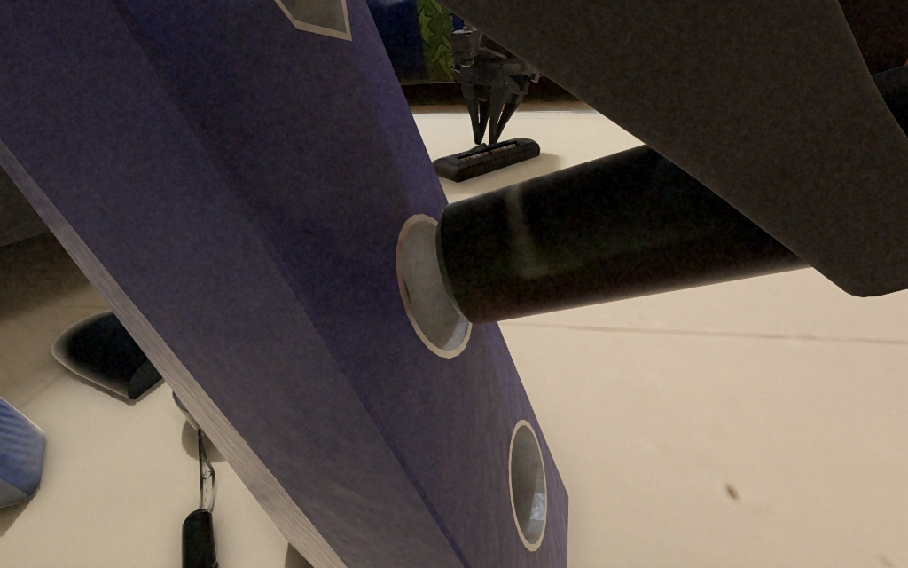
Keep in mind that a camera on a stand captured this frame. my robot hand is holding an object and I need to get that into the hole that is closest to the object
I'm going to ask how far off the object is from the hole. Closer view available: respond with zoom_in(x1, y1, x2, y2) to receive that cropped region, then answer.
zoom_in(310, 70, 730, 490)
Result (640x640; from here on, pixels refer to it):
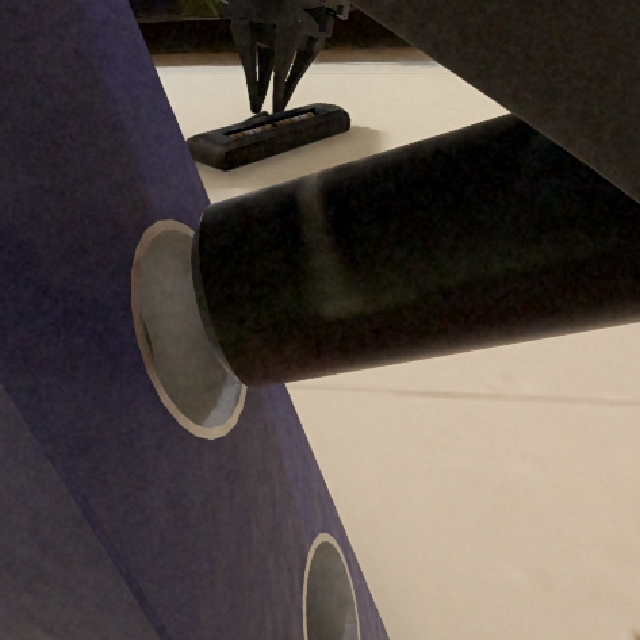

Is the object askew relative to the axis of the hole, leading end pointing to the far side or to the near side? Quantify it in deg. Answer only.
Near side, 6 degrees

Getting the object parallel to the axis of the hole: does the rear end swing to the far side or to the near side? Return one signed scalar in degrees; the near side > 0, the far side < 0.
+6

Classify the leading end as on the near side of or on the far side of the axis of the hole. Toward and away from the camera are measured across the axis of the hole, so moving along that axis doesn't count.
Far side

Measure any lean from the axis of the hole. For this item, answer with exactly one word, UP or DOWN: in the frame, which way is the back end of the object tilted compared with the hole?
DOWN

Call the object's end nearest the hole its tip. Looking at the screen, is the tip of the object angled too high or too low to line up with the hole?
Too high
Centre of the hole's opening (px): (198, 327)
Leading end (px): (224, 299)
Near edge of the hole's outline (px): (145, 343)
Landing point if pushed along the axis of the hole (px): (204, 304)
